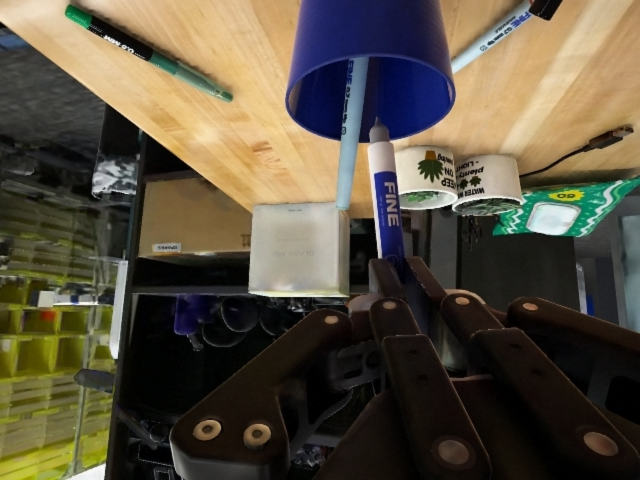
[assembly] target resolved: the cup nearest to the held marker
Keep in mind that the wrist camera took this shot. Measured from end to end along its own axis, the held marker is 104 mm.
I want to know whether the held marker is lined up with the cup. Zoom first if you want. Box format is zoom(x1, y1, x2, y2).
zoom(240, 0, 580, 340)
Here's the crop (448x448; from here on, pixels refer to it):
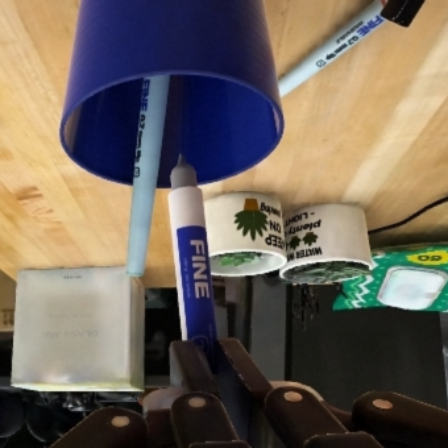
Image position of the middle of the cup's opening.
[169, 141]
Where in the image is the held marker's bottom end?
[181, 153]
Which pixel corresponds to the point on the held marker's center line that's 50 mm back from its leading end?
[194, 293]
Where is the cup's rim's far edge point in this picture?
[170, 187]
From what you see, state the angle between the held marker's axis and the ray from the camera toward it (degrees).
62°
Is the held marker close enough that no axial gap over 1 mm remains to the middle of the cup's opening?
no
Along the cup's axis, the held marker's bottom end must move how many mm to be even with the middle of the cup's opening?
12 mm
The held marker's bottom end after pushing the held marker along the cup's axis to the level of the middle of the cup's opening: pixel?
[180, 123]
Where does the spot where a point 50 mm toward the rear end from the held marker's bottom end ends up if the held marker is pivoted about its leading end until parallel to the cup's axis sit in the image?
[181, 294]
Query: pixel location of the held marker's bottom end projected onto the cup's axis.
[169, 170]
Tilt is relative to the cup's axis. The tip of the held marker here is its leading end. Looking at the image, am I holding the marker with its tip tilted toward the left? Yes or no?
Yes
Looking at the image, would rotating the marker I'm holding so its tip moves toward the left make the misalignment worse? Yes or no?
Yes
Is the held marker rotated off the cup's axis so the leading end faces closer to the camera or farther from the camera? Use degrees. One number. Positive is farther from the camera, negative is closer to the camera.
1
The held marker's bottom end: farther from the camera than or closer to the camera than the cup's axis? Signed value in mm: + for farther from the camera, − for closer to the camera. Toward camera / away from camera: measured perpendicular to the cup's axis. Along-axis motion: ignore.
-12
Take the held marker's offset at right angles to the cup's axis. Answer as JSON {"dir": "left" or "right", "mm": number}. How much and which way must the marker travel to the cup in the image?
{"dir": "left", "mm": 4}
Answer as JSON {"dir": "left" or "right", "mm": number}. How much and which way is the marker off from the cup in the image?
{"dir": "right", "mm": 4}
